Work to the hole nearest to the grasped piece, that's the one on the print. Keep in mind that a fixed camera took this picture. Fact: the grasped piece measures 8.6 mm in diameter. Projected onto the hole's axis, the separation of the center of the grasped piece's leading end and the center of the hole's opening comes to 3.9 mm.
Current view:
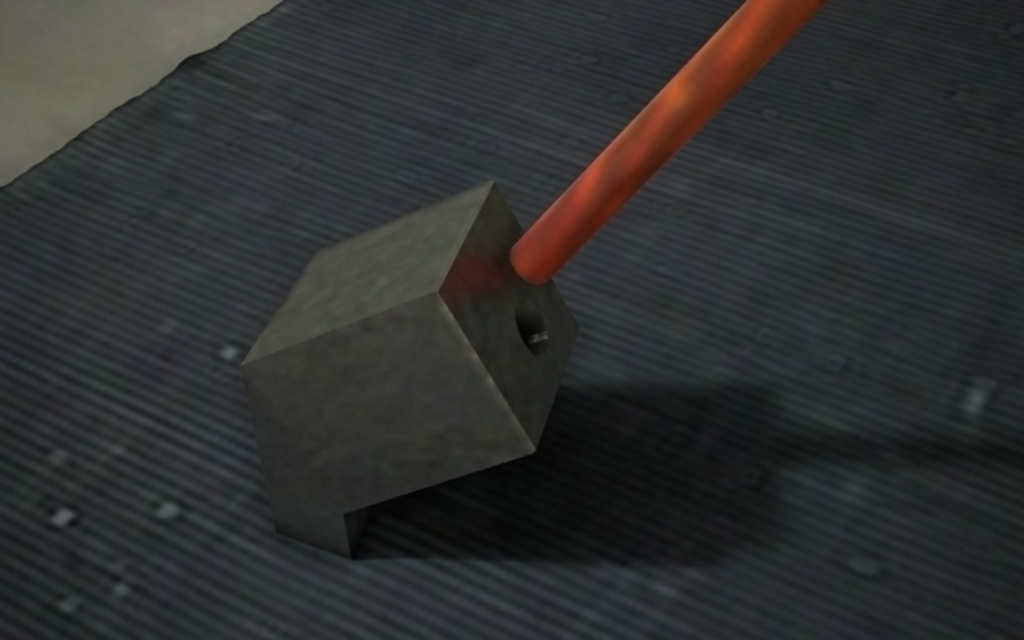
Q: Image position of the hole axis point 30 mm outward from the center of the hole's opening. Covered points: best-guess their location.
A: [682, 272]

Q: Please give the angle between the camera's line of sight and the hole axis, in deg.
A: 65

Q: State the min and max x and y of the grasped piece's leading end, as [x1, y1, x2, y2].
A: [508, 244, 549, 285]

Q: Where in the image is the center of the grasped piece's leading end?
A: [529, 264]

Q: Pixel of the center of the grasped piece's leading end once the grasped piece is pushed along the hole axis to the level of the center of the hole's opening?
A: [510, 271]

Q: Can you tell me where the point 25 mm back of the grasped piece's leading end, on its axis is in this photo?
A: [610, 181]

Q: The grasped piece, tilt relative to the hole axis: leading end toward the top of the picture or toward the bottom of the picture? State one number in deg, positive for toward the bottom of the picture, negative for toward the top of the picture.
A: +19

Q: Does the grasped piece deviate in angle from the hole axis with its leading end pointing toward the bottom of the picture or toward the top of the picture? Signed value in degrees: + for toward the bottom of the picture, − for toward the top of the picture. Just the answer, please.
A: +19

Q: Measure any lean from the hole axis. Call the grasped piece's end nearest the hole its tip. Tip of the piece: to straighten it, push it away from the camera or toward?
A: Toward

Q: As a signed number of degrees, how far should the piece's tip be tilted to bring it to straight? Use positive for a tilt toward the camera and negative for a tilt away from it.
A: +18°
